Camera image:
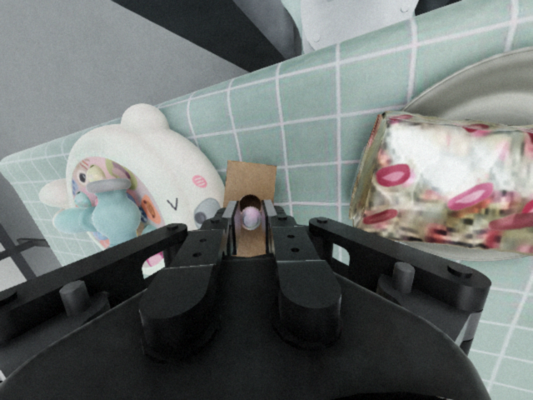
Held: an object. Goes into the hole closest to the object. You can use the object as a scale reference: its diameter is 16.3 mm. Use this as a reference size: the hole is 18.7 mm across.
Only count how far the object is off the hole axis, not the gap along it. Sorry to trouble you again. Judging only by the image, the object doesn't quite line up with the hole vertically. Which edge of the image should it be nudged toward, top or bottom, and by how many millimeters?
Top, 8 mm
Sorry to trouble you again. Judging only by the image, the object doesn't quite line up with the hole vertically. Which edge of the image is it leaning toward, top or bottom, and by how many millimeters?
Bottom, 8 mm
